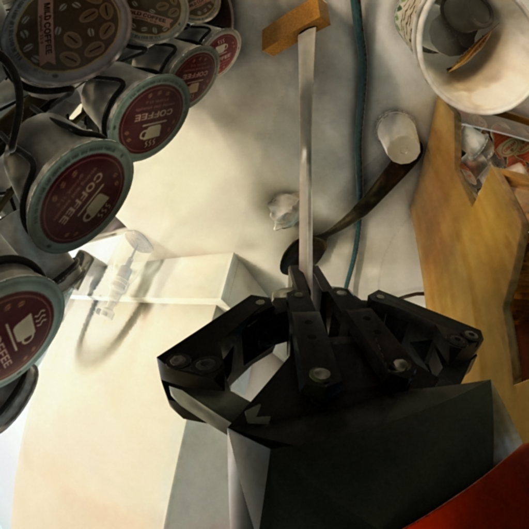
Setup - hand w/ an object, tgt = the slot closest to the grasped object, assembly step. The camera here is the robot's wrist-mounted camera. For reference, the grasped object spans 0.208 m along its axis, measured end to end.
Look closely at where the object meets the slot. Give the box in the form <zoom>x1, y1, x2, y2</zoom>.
<zoom>260, 10, 360, 110</zoom>
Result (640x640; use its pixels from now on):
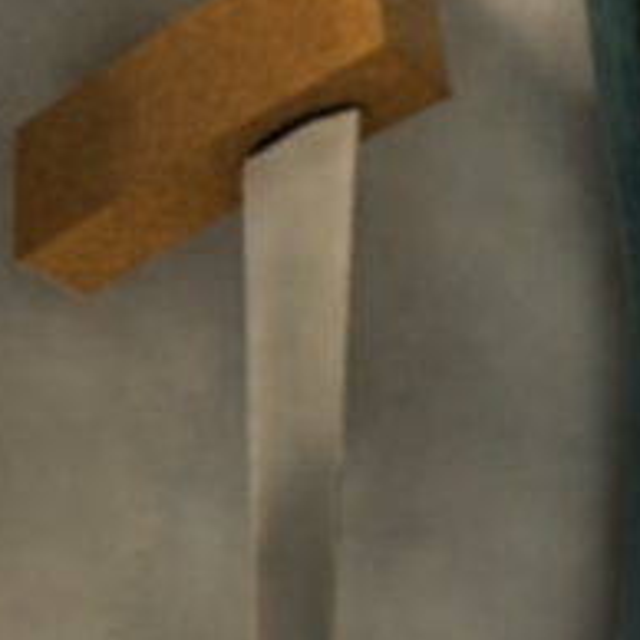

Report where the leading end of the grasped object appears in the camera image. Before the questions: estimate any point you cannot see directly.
[297, 132]

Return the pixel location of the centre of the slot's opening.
[298, 133]

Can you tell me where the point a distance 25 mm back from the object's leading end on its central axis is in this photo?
[309, 292]

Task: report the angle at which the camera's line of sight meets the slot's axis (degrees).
46

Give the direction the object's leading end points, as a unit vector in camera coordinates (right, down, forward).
[0.01, -1.00, -0.09]

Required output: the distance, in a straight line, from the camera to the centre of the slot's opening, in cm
21.7 cm

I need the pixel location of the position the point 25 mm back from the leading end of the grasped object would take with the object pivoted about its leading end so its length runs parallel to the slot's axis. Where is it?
[312, 292]

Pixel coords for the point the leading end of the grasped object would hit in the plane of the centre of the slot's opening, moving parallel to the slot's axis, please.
[296, 124]

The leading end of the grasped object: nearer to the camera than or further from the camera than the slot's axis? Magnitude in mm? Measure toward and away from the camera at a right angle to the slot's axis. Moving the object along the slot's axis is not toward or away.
2 mm nearer

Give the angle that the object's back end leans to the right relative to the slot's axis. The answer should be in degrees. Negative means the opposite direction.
-1
